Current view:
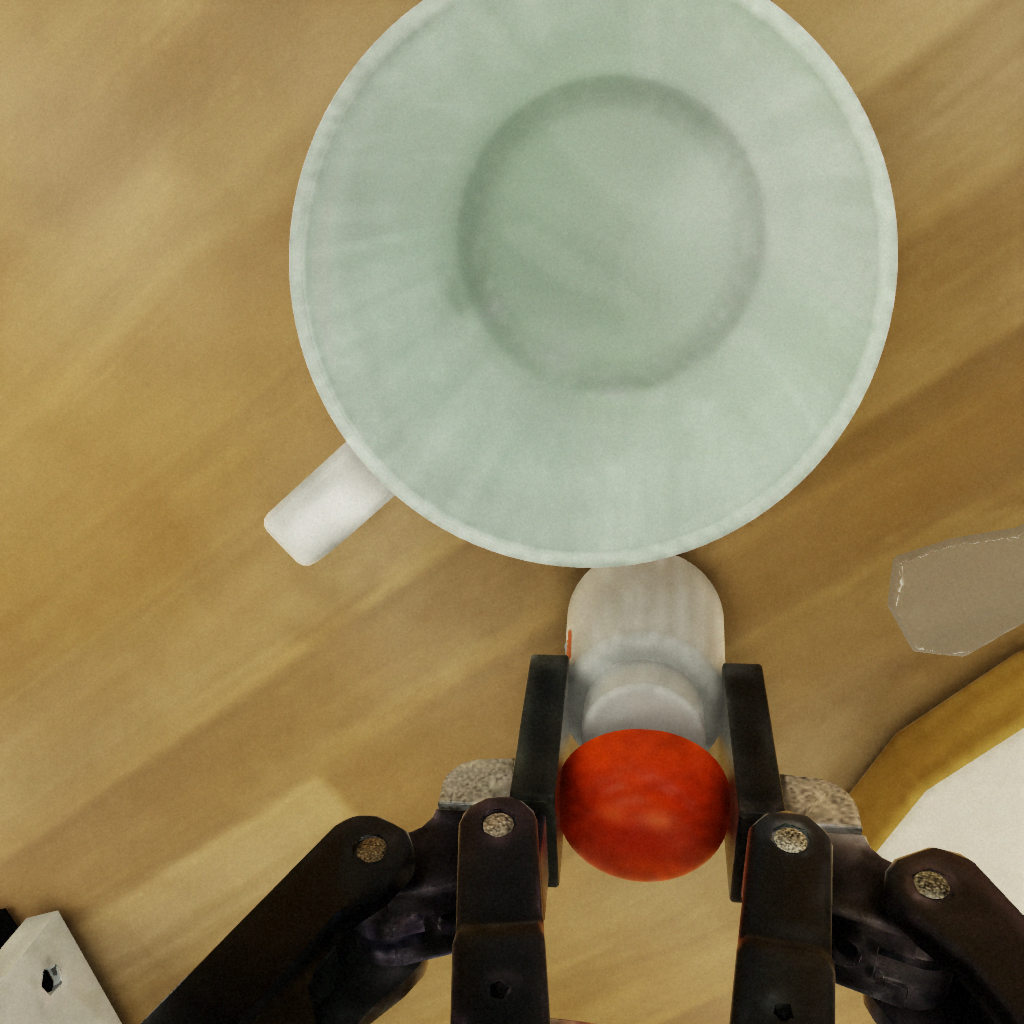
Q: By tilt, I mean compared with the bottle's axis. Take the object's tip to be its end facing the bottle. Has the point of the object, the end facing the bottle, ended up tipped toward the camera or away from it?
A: Toward the camera
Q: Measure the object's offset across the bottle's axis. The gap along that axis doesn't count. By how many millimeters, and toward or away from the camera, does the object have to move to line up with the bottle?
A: 6.4 mm toward the camera.
